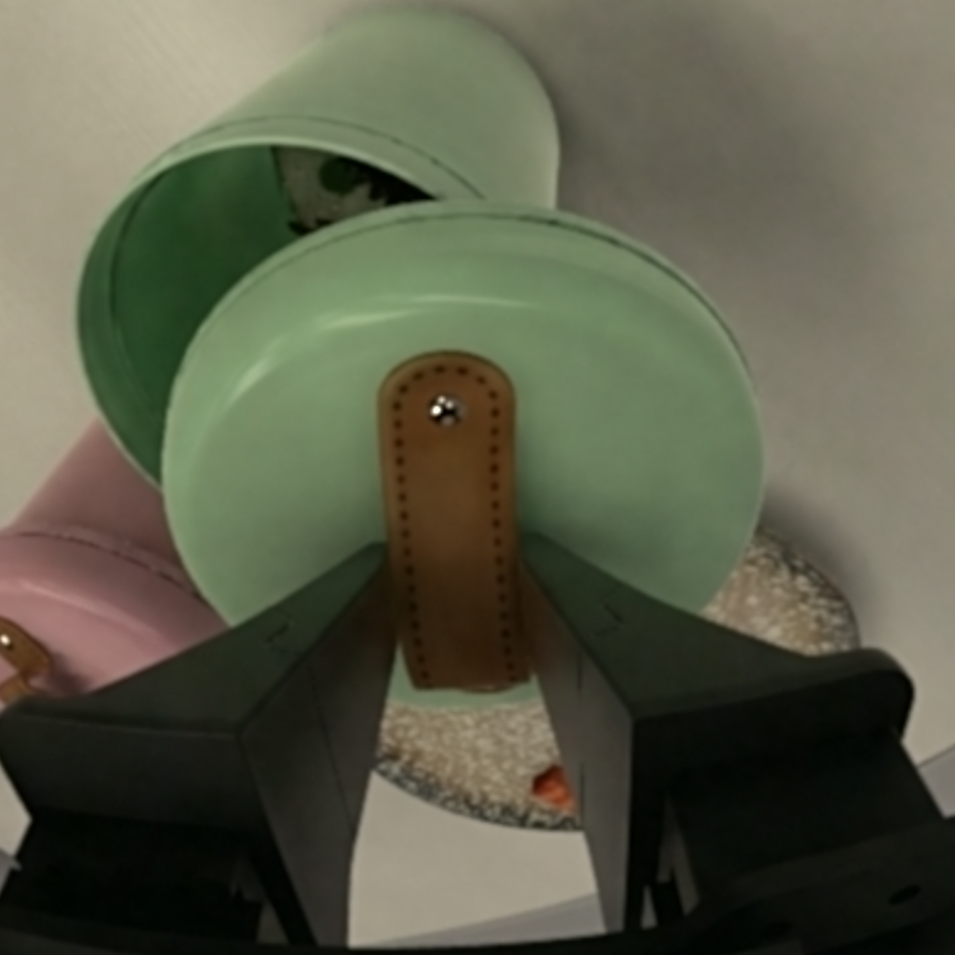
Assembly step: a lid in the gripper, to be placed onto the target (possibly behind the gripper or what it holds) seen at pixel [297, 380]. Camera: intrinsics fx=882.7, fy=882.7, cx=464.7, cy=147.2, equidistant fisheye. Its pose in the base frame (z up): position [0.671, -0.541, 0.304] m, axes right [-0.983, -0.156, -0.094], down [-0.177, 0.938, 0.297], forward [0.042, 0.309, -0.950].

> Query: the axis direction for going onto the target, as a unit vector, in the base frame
[0.00, 0.00, -1.00]
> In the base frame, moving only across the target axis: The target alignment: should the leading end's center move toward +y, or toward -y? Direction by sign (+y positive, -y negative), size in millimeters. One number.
-3.4
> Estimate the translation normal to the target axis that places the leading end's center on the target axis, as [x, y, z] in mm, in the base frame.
[36.5, -3.4, 0.0]
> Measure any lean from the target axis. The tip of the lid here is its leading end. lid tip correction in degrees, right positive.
7.7
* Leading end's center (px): (464, 470)
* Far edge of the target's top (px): (256, 548)
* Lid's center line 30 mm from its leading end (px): (470, 585)
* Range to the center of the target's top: 18.3 cm
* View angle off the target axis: 36.3°
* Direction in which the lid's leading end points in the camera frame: [-0.03, -0.33, 0.94]
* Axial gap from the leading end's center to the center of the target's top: 13.8 mm
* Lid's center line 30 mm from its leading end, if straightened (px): (446, 580)
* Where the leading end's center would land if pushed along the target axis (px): (470, 428)
